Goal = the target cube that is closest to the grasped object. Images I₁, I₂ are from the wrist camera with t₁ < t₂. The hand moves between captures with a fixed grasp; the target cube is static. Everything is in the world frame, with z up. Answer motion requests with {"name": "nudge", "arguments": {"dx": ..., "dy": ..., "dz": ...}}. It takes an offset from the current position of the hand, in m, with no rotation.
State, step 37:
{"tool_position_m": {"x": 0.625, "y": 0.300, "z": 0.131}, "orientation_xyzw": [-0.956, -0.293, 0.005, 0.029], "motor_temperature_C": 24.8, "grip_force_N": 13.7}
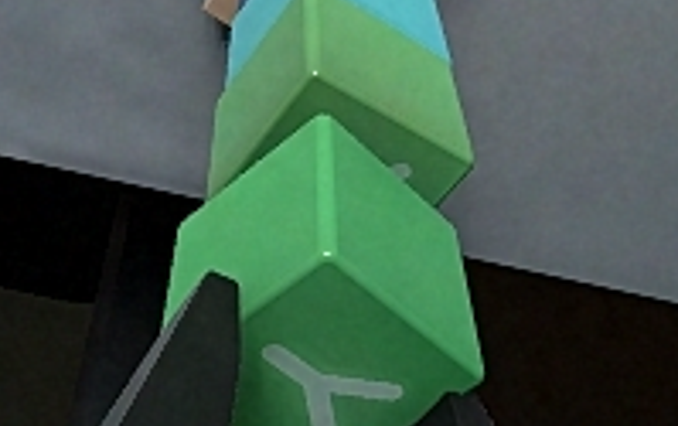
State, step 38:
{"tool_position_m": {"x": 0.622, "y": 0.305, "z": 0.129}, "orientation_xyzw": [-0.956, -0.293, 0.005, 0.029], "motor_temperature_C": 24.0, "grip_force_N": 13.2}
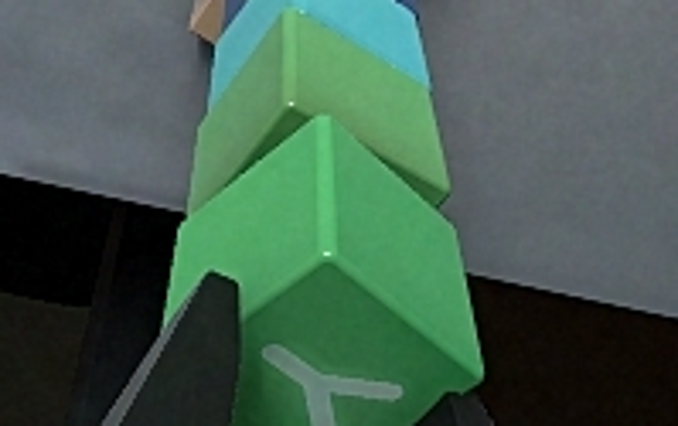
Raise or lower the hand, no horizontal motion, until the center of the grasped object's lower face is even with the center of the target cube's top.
{"name": "nudge", "arguments": {"dx": 0.000, "dy": 0.000, "dz": -0.002}}
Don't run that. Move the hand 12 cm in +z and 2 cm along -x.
{"name": "nudge", "arguments": {"dx": -0.020, "dy": 0.000, "dz": 0.120}}
